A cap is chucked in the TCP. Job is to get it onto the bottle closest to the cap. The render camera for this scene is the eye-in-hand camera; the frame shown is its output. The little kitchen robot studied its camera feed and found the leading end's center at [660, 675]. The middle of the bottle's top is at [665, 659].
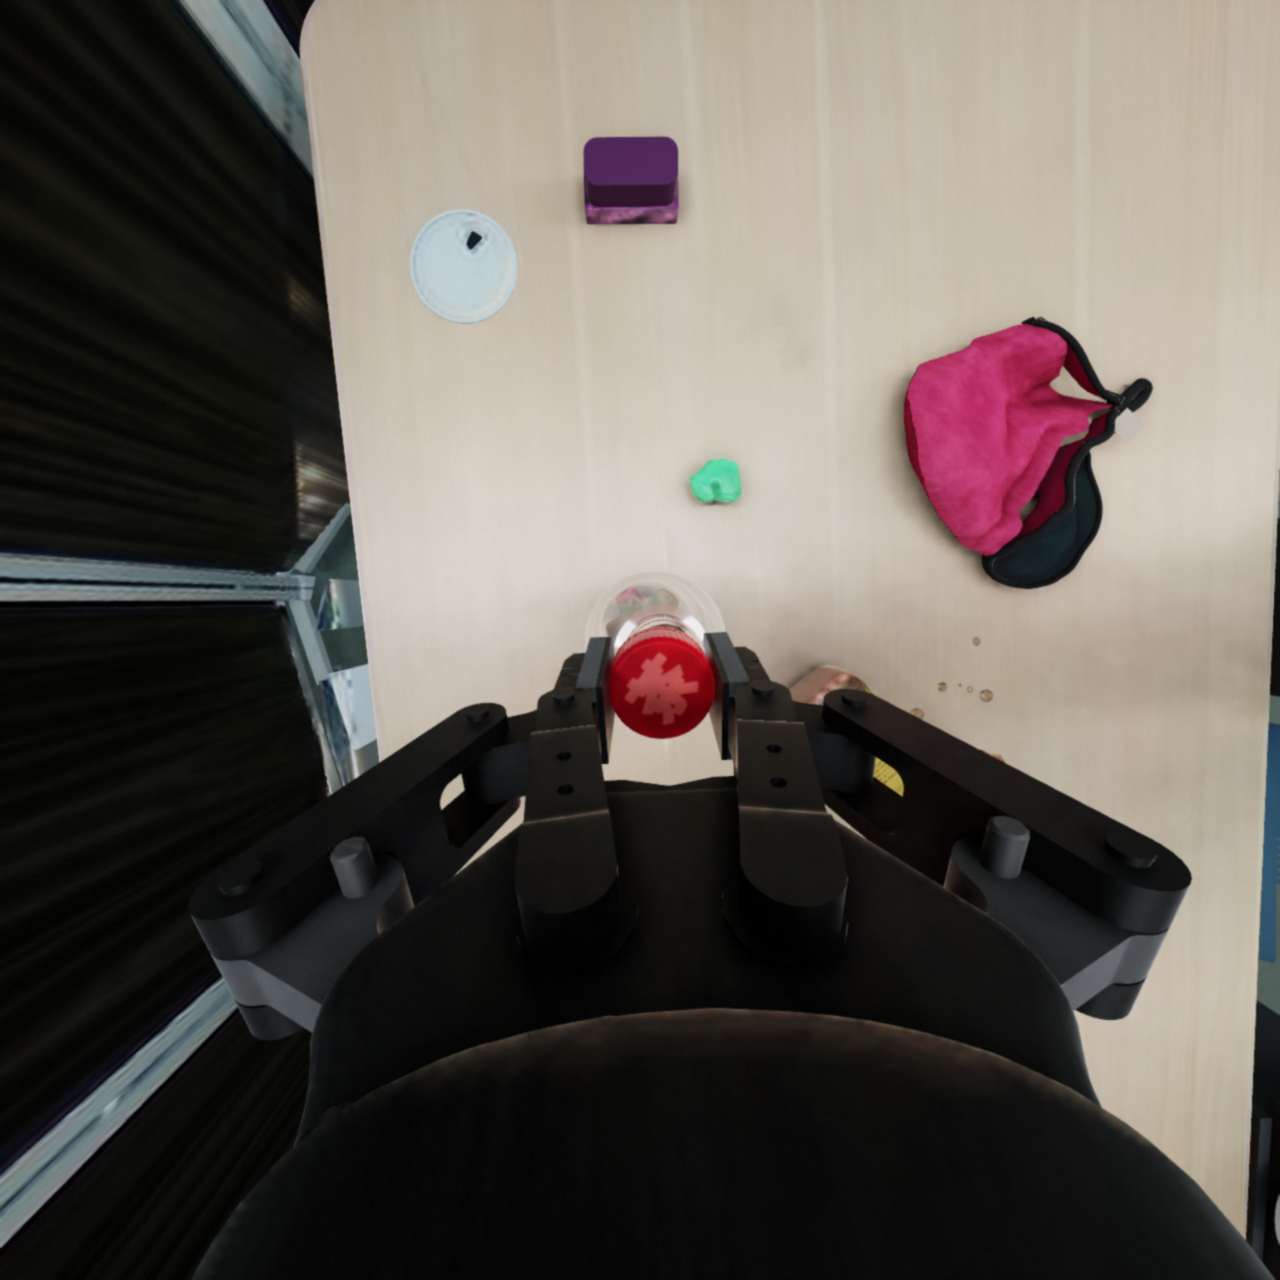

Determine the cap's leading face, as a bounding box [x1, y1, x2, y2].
[611, 626, 709, 721]
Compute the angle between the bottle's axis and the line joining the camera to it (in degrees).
7.9
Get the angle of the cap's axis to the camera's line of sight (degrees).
14.9
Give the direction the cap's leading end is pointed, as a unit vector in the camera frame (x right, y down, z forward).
[0.01, -0.19, 0.98]
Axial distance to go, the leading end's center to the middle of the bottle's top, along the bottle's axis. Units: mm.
Can't tell exactly from nearly end-on: about 0 to 13 mm. A look from the side would settle it.
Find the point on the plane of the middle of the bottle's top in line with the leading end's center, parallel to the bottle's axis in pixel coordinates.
[659, 673]
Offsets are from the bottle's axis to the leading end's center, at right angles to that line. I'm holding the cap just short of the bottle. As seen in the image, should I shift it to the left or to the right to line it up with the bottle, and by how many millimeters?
To the right, 2 mm
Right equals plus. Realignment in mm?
2 mm
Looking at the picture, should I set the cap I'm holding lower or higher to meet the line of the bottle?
higher
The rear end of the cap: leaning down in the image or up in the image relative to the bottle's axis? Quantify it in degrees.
5.9 degrees down
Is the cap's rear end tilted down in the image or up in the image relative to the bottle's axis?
down
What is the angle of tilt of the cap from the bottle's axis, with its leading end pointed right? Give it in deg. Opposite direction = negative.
1.3
